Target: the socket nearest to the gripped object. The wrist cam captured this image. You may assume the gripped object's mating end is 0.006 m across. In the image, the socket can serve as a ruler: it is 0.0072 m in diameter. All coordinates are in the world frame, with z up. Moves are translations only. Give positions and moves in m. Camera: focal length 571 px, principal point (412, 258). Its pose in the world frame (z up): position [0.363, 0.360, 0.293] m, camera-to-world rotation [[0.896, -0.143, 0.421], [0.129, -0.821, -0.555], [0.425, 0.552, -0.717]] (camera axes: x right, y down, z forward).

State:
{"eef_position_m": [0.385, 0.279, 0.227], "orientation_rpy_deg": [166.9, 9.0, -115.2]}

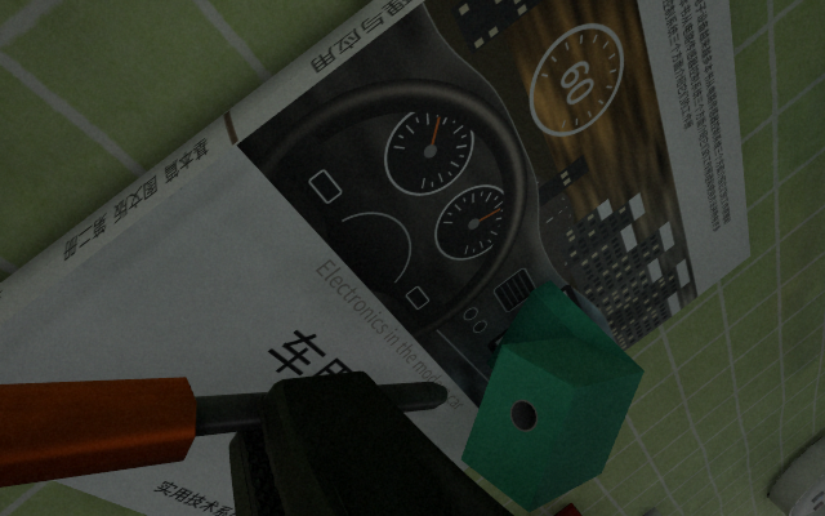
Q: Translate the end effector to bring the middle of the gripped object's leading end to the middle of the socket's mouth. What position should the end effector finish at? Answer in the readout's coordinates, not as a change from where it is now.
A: [0.411, 0.264, 0.229]
